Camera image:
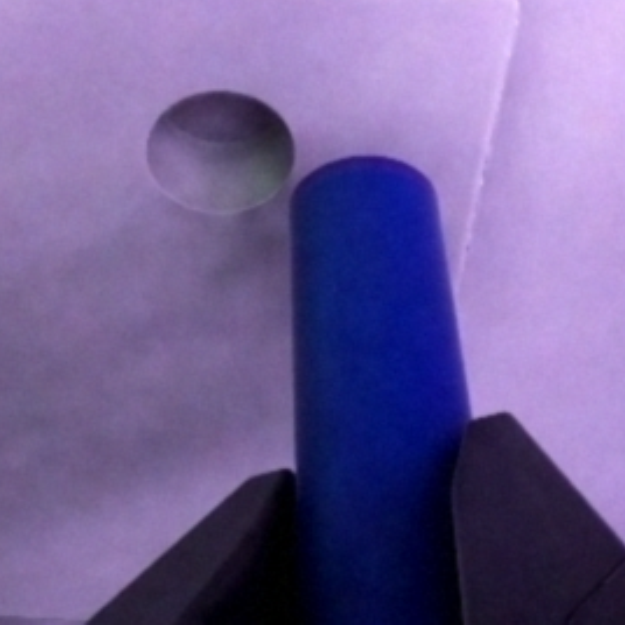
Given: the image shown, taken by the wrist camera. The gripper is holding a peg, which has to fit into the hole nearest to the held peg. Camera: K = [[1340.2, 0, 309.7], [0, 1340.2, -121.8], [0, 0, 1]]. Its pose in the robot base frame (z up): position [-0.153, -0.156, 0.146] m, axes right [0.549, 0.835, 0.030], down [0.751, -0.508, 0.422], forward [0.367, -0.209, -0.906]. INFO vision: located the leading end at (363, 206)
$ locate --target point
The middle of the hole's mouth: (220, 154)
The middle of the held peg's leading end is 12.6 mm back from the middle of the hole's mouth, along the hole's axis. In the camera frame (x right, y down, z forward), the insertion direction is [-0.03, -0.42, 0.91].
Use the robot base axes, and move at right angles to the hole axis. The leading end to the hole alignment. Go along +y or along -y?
-y
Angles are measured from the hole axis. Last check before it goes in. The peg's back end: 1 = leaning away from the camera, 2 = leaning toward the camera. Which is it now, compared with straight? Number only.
1
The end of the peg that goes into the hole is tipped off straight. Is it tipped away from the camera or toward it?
toward
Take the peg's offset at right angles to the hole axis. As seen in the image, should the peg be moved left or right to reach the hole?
Left
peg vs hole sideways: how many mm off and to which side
15.6 mm, right
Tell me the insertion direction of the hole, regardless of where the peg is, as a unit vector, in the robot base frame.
[0.00, 0.00, -1.00]
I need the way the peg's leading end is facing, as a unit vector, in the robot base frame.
[-0.12, 0.07, -0.99]
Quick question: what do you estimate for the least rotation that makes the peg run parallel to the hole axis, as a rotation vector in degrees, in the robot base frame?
[-4, -7, 0]
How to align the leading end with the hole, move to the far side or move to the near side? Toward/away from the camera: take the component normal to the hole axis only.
far side
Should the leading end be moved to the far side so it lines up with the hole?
yes
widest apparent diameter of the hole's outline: 146 px
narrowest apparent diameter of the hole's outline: 119 px
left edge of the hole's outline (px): (146, 156)
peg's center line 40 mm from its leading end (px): (395, 577)
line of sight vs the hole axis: 37°
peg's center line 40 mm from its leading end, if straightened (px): (396, 534)
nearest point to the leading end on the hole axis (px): (216, 226)
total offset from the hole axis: 15.7 mm
